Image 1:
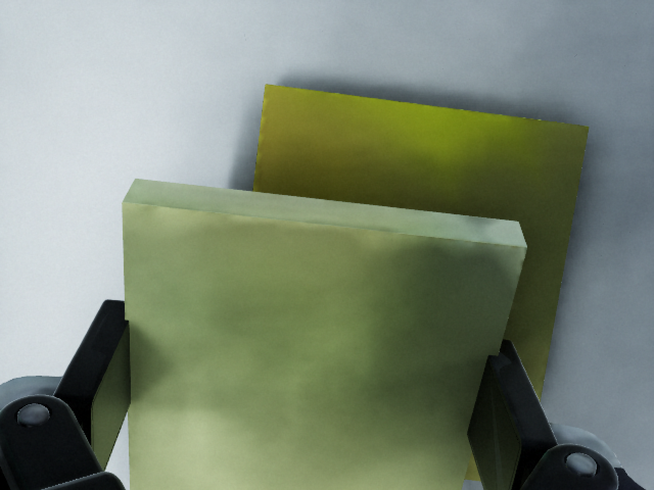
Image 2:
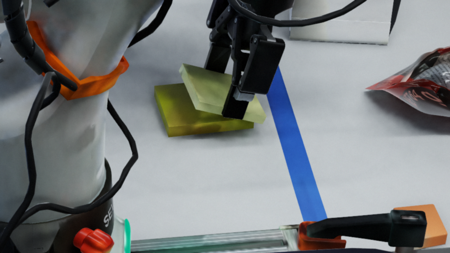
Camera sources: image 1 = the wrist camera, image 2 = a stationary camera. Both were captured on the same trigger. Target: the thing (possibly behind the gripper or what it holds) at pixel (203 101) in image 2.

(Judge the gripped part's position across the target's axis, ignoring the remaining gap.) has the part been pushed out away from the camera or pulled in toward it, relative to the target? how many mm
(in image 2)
pulled in toward the camera, 15.9 mm
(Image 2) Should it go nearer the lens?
No
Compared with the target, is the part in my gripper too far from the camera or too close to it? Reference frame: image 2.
It's too close to the camera.
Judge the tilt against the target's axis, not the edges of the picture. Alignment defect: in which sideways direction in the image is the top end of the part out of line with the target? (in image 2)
Right
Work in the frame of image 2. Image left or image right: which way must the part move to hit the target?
Image left
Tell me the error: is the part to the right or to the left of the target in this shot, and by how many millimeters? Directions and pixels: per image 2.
To the right, 17.0 millimeters
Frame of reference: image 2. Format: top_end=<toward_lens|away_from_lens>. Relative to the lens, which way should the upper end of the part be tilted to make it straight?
top_end=toward_lens
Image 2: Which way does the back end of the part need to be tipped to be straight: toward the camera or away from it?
The back end needs to be tipped toward the camera.
